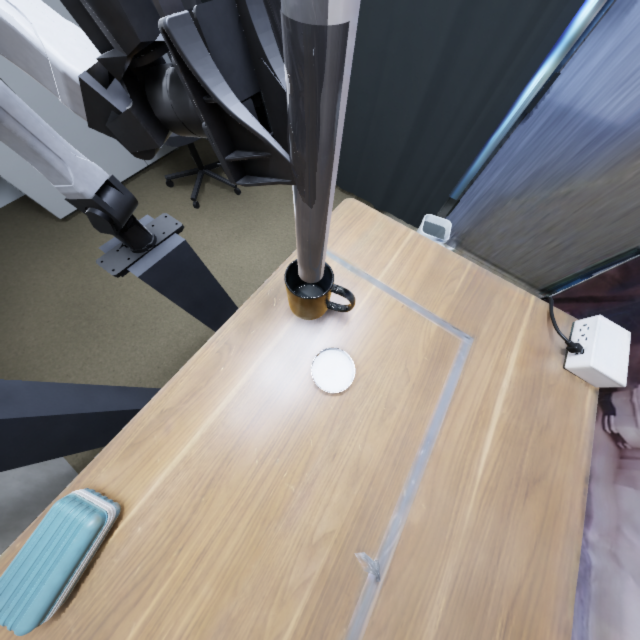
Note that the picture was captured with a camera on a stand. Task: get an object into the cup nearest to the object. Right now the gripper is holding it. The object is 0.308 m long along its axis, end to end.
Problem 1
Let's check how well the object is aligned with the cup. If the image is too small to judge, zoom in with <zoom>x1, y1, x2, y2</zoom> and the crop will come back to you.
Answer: <zoom>230, 170, 390, 330</zoom>
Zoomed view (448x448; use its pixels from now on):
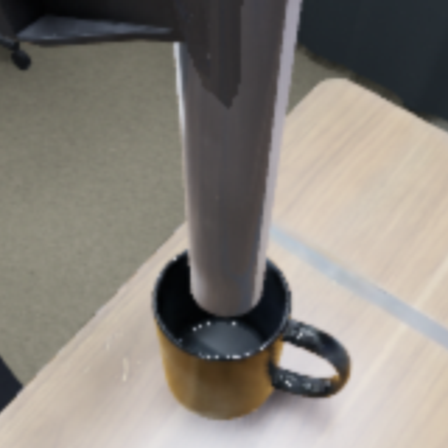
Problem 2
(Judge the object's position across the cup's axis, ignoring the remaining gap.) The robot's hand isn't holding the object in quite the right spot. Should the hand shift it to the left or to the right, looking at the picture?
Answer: It should shift it to the left.
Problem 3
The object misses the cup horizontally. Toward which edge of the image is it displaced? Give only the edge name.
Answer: right
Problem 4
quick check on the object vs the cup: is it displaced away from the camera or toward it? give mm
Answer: away from the camera, 6 mm
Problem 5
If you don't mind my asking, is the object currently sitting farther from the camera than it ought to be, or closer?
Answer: farther
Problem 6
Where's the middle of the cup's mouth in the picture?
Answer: x=222, y=297
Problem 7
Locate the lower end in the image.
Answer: x=226, y=287
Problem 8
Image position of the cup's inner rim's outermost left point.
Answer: x=156, y=295
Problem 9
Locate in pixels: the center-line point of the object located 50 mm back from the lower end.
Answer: x=228, y=235
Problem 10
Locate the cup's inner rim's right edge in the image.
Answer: x=287, y=300
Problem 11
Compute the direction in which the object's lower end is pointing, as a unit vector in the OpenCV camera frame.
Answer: [-0.06, 0.36, 0.93]
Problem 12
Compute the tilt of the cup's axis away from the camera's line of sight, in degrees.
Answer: 34°
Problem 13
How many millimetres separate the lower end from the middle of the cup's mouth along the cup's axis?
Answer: Can't tell exactly at this size: about 0 to 19 mm. A closer look would help.
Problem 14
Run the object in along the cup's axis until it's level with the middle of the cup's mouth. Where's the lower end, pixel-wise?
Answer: x=226, y=290
